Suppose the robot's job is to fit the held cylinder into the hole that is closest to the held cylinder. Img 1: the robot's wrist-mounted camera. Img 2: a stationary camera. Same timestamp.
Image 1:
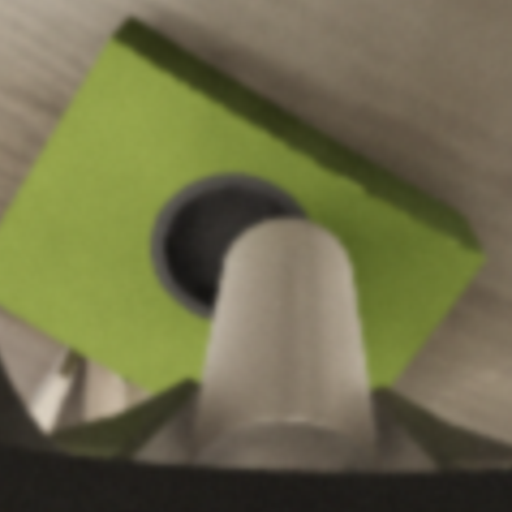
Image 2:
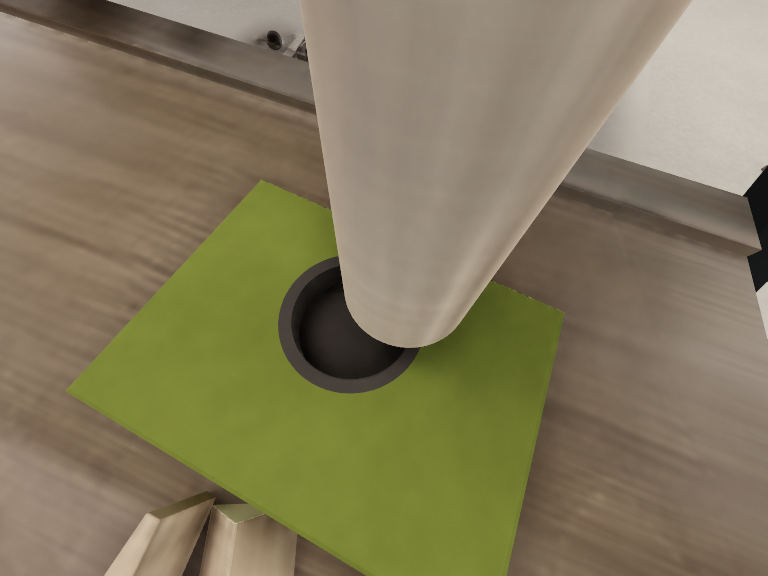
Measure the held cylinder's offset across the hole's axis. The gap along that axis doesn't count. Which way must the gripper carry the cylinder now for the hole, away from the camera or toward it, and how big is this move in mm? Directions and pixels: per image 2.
Toward the camera, 3 mm.
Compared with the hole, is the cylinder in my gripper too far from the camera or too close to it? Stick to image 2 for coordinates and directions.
It's too far from the camera.
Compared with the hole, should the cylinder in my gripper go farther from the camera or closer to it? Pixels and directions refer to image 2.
It should go closer to the camera.
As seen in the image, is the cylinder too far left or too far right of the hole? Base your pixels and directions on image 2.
Too far right
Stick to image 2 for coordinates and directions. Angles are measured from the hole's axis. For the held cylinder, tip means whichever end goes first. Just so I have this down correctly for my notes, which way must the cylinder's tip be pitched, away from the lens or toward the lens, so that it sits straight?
Away
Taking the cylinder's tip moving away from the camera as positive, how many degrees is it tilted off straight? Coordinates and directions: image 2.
-3°
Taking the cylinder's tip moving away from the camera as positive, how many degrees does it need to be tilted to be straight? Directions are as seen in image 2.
3°
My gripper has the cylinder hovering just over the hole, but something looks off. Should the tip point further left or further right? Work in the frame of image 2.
Further left.
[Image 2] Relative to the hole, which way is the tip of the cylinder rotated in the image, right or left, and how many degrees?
Right, 2 degrees
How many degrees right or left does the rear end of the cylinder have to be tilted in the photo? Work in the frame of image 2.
2° right.
